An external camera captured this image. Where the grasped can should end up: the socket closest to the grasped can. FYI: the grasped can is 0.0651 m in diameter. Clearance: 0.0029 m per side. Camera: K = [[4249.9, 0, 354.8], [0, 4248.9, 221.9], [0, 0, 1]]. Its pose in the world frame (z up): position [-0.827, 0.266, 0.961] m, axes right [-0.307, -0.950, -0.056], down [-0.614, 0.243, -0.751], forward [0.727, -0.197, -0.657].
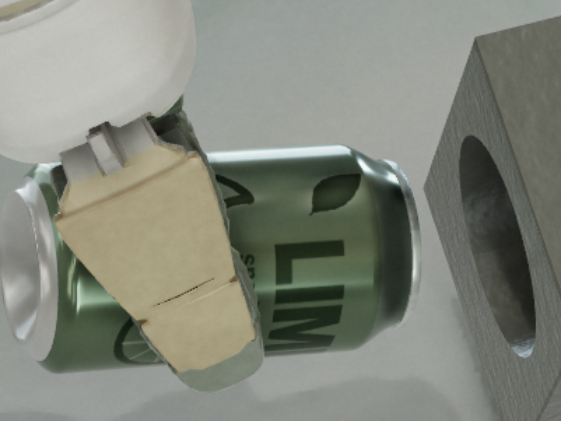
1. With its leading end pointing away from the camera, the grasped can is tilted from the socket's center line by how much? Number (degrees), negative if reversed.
+8
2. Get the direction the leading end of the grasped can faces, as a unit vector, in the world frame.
[-0.01, -0.98, -0.22]
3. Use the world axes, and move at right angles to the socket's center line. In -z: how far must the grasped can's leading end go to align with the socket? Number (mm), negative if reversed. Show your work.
Move down in the image ≈ 8.9 mm, along [-0.68, 0.00, -0.73]
Move away from the camera ≈ -21.5 mm, along [0.73, 0.00, -0.68]
z: 8.9 × -0.73 + -21.5 × -0.68 = 8.1 mm
Answer: -8.1
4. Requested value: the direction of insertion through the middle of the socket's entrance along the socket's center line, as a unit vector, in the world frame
[0.00, -1.00, 0.00]
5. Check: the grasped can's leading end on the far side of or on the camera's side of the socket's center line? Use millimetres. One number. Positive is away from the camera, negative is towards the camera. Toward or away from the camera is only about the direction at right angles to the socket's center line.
+21.5
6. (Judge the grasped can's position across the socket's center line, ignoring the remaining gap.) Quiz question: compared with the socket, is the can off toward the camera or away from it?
Away from it
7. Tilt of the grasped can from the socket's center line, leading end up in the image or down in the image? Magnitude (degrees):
10° down
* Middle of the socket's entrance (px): [496, 246]
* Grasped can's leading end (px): [392, 243]
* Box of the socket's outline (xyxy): [459, 135, 535, 357]
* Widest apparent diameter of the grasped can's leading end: 170 px
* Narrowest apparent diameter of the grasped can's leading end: 57 px
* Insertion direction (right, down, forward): [0.95, -0.24, 0.20]
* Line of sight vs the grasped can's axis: 70°
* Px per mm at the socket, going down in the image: 3.2
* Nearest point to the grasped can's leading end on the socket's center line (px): [413, 267]
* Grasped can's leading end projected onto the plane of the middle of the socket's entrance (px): [474, 222]
